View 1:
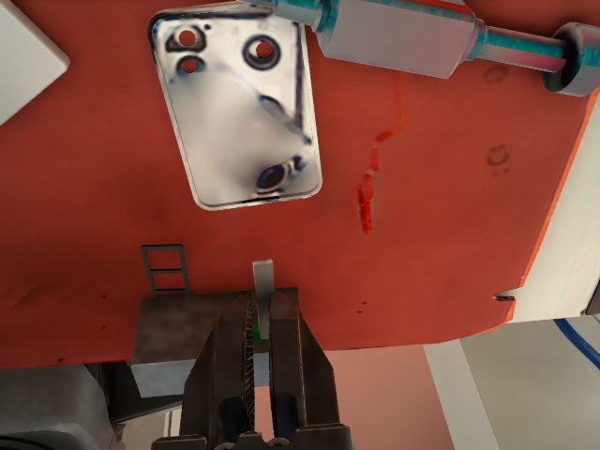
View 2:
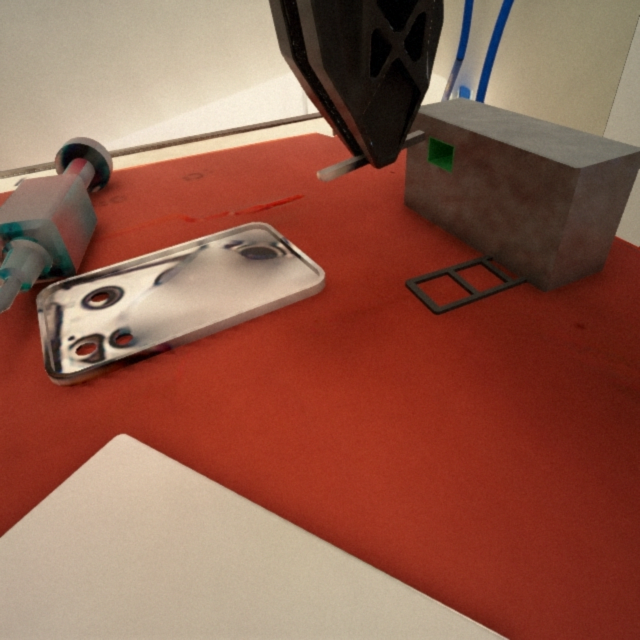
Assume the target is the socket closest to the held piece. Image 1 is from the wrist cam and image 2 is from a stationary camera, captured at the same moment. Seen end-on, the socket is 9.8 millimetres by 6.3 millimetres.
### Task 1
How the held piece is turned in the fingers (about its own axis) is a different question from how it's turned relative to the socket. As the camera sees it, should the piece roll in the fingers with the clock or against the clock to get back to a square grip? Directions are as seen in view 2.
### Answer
with the clock
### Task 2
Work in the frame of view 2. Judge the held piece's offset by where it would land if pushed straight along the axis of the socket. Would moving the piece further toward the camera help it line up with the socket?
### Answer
Yes
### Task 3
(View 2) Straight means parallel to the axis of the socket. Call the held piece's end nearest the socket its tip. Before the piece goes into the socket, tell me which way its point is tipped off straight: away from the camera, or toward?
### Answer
Toward
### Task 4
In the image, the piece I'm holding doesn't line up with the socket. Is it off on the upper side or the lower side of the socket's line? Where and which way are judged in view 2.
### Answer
upper
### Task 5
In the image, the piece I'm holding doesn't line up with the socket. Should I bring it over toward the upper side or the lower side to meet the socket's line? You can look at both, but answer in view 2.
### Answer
lower
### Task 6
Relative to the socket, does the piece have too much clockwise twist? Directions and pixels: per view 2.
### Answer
No.
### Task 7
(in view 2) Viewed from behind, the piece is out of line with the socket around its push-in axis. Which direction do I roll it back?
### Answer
Clockwise
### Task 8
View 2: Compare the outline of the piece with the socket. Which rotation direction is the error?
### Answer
Counterclockwise
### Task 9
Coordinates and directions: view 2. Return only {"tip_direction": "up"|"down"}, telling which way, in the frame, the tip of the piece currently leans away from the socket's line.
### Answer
{"tip_direction": "up"}
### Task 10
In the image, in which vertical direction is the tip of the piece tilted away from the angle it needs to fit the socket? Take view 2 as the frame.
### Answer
Up
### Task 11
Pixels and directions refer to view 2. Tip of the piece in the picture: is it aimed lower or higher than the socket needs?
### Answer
higher
